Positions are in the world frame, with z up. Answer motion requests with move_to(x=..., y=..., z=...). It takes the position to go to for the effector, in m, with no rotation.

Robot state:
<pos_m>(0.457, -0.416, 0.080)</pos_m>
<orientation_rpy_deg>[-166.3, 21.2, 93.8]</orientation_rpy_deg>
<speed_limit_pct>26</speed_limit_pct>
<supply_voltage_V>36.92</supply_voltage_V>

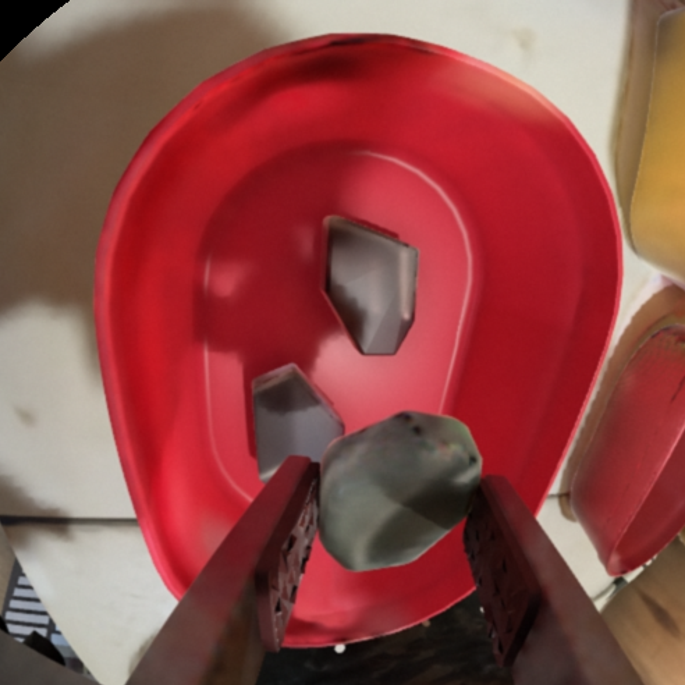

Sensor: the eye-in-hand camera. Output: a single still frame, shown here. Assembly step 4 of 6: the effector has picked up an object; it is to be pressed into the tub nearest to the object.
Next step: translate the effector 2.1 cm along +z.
move_to(x=0.457, y=-0.416, z=0.101)
